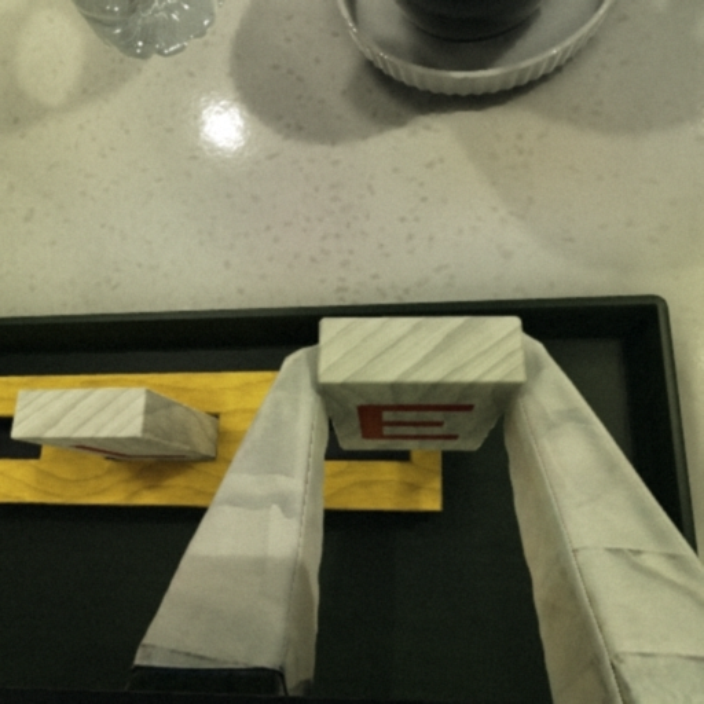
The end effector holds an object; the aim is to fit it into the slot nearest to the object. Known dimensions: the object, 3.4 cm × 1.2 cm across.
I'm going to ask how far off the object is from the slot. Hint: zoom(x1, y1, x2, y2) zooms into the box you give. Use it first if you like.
zoom(150, 210, 540, 600)
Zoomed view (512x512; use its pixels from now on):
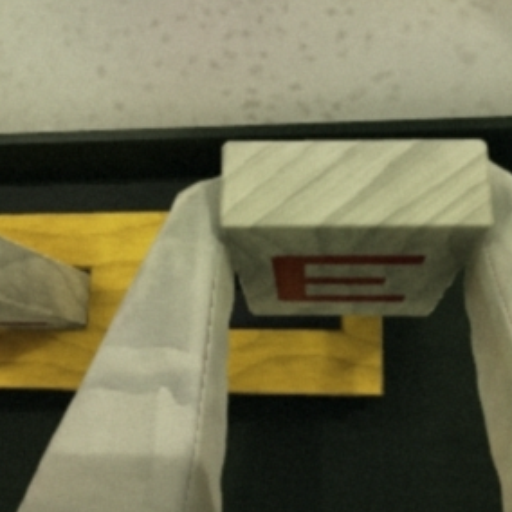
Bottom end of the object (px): (339, 285)
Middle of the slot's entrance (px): (260, 298)
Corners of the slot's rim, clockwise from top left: (182, 266), (342, 265), (342, 331), (178, 330)
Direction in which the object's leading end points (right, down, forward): [0.05, 0.35, 0.94]
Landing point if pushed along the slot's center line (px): (347, 299)
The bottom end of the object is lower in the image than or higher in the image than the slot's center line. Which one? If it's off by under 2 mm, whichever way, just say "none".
none
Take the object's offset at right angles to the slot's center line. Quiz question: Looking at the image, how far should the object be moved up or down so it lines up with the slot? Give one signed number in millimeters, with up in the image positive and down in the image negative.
+0.7 mm
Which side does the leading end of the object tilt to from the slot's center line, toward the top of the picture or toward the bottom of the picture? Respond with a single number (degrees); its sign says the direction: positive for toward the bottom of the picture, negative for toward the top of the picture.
5
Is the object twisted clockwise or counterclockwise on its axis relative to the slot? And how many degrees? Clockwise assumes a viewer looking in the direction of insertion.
1 degree counterclockwise
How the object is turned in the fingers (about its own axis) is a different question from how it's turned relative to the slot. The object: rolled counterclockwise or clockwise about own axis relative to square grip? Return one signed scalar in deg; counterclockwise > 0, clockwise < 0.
0
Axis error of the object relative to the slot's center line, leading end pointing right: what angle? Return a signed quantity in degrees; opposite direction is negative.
-7
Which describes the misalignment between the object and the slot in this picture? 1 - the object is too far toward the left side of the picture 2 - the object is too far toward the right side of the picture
2
